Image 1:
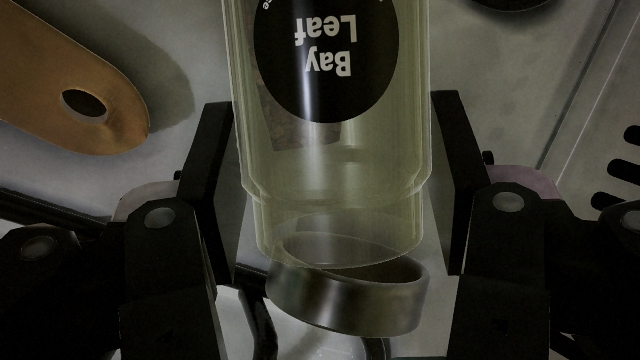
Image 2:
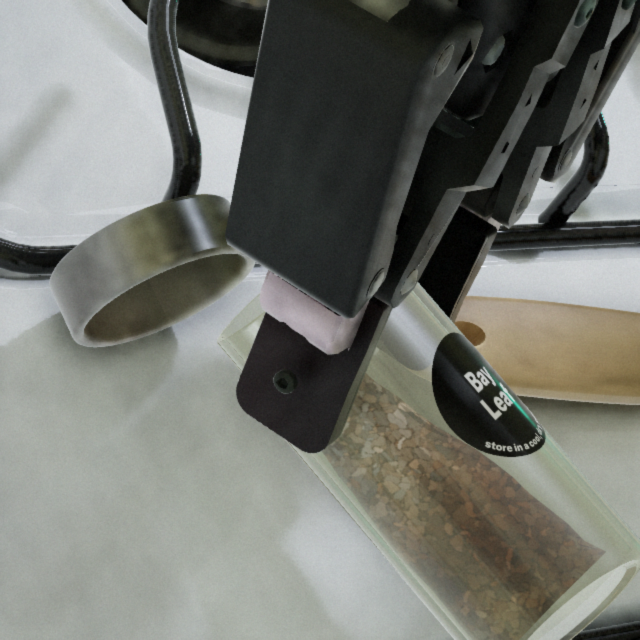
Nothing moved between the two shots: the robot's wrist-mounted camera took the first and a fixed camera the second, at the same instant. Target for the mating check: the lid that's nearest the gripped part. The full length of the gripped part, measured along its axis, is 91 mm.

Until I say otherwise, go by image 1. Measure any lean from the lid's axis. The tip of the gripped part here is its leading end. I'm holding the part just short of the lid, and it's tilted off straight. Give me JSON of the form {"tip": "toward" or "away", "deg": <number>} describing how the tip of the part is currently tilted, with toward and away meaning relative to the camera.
{"tip": "away", "deg": 8}
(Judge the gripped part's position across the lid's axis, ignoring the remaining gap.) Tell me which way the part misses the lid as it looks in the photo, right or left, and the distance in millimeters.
Left, 4.3 millimeters
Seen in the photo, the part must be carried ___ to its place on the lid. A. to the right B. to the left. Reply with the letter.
A
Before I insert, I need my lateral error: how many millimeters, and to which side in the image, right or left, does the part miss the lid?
4.3 mm, left
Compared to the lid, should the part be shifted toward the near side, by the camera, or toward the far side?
Toward the far side, 26.3 mm.
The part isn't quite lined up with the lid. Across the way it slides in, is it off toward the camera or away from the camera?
toward
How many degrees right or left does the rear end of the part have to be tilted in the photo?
15° right.
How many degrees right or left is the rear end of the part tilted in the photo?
15° left.
